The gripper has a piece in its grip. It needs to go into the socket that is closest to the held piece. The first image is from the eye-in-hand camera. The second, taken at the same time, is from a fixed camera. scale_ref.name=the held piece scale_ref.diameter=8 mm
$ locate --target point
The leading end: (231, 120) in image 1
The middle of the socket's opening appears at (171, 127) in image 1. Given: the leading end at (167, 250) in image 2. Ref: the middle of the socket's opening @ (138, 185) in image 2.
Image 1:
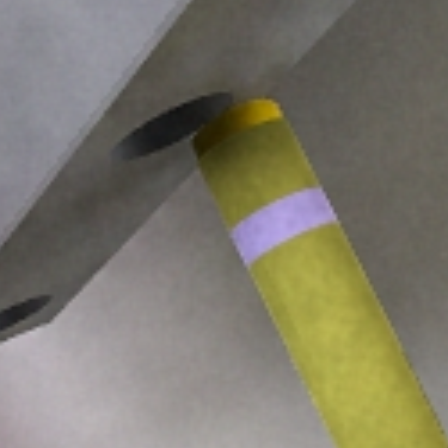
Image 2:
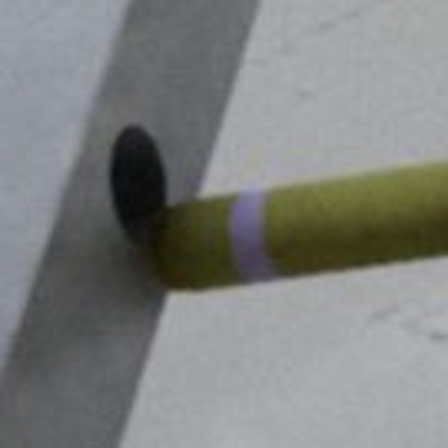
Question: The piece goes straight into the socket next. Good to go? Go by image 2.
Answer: Not yet. Move the piece 6 mm up in the image and 3 mm toward the camera. Then guide it straight in.
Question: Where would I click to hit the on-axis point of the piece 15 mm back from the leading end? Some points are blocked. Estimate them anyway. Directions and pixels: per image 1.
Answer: (315, 289)
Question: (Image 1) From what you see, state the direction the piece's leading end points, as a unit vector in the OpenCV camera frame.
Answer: [-0.44, -0.88, 0.15]
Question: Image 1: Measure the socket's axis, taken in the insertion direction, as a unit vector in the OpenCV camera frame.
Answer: [-0.47, -0.87, 0.12]
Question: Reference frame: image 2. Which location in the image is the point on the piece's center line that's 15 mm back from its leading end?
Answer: (323, 226)
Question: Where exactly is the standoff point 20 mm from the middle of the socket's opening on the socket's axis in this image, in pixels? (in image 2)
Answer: (352, 159)
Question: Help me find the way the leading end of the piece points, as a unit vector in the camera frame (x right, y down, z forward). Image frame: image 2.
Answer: [-0.87, 0.11, 0.48]
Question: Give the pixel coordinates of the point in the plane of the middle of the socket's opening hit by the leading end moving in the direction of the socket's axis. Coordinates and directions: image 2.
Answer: (162, 250)
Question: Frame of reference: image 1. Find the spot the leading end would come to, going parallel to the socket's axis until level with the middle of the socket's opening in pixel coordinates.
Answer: (228, 114)
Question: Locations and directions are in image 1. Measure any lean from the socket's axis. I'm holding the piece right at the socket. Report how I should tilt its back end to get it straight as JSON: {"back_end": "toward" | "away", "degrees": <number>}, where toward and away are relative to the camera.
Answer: {"back_end": "away", "degrees": 2}
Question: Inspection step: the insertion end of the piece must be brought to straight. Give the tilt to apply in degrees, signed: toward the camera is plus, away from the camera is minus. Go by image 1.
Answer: 2°
